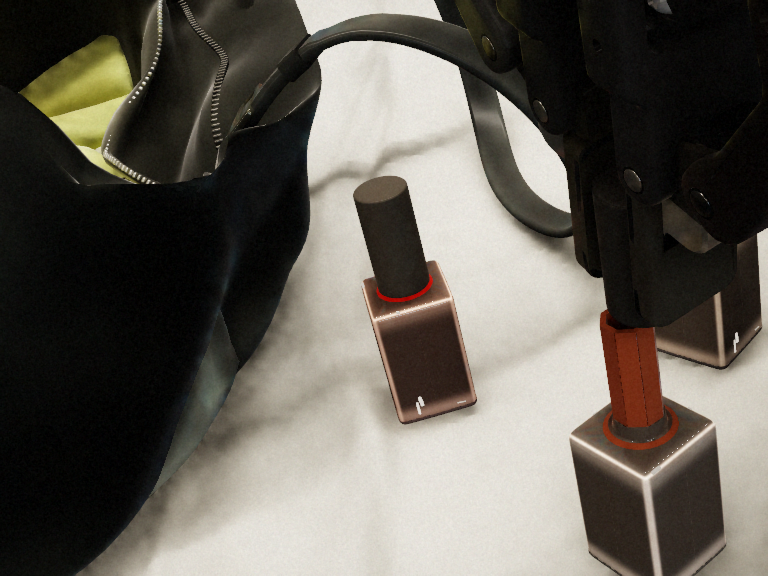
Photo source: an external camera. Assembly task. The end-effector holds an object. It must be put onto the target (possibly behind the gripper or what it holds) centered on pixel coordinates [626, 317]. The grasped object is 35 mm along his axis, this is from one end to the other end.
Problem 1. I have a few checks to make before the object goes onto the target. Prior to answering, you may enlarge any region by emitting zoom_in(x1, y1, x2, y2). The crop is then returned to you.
zoom_in(560, 220, 760, 420)
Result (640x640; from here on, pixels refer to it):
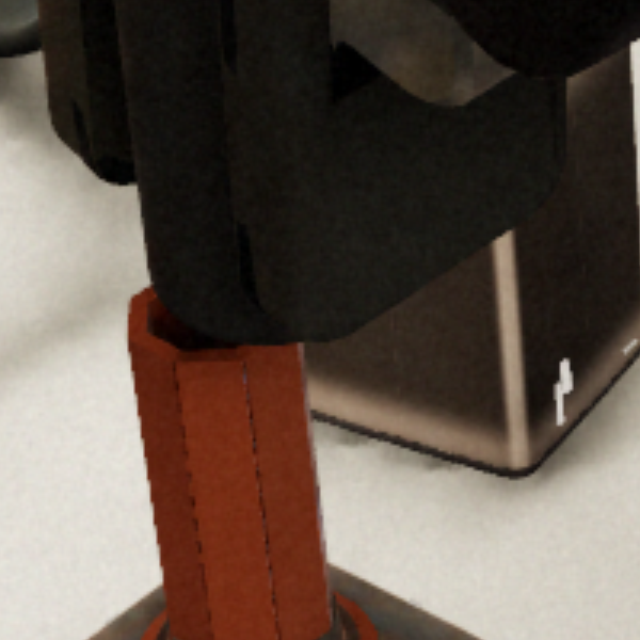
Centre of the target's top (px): (211, 312)
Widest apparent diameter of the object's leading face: 250 px
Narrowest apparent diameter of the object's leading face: 174 px
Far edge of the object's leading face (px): (260, 174)
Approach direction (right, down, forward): [0.22, 0.82, 0.52]
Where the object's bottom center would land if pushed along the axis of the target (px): (283, 356)
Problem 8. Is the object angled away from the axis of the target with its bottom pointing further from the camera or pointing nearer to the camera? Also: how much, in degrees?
Further, 11.5 degrees
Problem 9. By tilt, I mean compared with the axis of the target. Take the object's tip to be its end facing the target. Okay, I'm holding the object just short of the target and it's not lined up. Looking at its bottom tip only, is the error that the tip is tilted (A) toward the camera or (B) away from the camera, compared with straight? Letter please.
B
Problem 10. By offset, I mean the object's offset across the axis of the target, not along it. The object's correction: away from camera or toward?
Away from the camera.
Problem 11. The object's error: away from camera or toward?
Toward the camera.
